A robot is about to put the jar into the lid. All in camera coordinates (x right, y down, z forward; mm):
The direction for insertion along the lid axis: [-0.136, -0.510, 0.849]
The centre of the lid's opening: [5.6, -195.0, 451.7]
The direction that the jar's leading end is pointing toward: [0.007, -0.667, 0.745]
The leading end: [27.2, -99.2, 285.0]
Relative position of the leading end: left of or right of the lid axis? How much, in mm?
Left, 5 mm
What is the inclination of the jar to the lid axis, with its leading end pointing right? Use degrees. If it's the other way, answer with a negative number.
8.1
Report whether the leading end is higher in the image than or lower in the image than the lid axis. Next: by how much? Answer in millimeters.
Higher, 4 mm
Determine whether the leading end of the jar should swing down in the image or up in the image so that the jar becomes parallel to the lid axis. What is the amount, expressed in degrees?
Down, 10.9°
